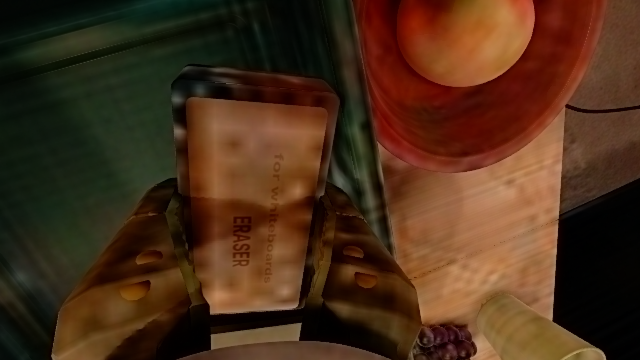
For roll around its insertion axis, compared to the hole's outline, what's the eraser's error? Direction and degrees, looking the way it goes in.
Clockwise 3.3°

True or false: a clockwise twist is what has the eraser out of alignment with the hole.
True

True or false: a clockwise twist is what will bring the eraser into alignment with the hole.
False

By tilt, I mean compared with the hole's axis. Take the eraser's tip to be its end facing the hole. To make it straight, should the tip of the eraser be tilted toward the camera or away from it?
The tip should be tilted 8.2° away from the camera.

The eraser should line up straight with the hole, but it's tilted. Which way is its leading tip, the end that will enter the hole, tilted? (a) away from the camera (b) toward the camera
b

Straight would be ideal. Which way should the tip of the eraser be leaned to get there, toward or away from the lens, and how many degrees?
Away from the lens, 8.2°

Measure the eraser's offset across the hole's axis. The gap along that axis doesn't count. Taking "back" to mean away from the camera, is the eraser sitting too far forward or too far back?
too far forward

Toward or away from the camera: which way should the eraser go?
Away from the camera

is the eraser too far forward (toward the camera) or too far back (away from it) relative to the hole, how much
too far forward, 5.7 mm

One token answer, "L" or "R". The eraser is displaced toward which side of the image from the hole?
L
